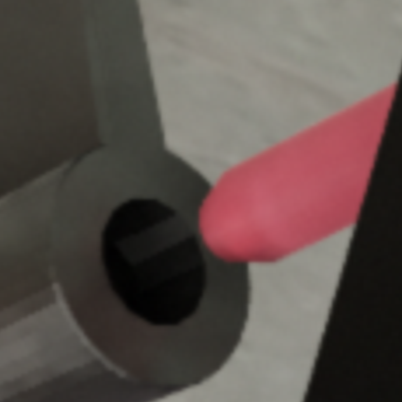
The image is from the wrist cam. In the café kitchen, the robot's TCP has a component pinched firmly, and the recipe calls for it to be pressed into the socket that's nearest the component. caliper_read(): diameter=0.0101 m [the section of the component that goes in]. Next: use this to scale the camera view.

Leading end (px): [226, 227]
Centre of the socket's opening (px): [154, 260]
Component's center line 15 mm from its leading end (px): [332, 176]
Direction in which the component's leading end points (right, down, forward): [-0.68, 0.40, 0.62]
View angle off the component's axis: 45°
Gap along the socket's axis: 5.9 mm
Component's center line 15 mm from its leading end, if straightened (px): [331, 177]
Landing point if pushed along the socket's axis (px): [187, 246]

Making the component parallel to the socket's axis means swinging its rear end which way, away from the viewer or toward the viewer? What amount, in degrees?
0°

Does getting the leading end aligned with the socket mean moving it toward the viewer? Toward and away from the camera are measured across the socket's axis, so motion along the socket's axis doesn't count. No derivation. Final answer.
Yes

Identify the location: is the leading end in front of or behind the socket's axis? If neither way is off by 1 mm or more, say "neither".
Behind

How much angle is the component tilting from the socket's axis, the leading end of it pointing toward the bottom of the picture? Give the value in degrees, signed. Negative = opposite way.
0
